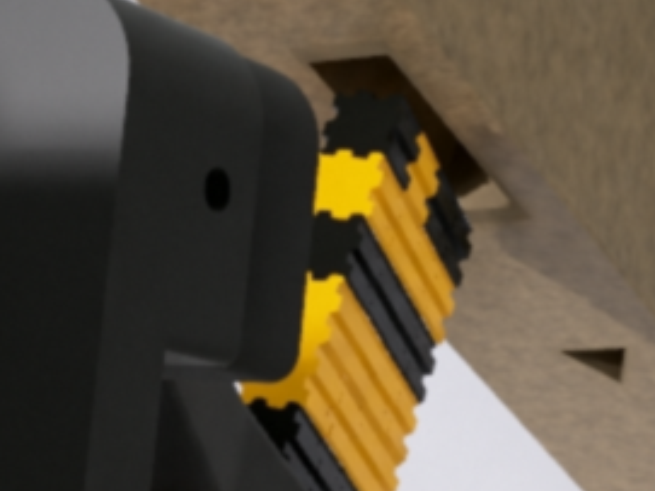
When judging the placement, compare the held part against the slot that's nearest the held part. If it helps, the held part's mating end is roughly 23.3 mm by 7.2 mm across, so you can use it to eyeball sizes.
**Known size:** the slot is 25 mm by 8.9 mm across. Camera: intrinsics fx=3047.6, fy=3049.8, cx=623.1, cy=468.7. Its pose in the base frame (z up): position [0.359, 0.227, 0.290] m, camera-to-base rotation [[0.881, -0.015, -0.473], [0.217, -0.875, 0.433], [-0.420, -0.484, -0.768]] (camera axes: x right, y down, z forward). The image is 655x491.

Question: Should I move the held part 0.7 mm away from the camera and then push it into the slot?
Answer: No. Swing the held part's back end 2° towards the camera, pivoting on its leading end. Turn it 13° counterclockwise, as seen from its back end. Then make that move, and slide it straight in.
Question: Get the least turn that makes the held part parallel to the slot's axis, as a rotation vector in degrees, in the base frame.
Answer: [-1, 0, 3]
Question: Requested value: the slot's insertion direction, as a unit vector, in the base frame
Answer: [0.00, 1.00, 0.00]
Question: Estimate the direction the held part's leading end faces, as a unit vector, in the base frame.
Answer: [0.04, 1.00, 0.02]
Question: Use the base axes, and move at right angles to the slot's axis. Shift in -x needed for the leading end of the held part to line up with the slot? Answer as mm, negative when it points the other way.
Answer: 0.6
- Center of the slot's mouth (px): (413, 136)
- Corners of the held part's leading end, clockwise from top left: (337, 86), (407, 93), (475, 227), (409, 220)
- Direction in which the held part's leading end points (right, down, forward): [0.25, -0.88, 0.40]
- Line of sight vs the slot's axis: 59°
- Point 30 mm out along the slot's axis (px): (330, 412)
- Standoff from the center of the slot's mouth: 2.9 mm
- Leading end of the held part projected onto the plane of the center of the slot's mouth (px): (416, 133)
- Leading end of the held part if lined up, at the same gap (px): (405, 162)
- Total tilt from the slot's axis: 3°
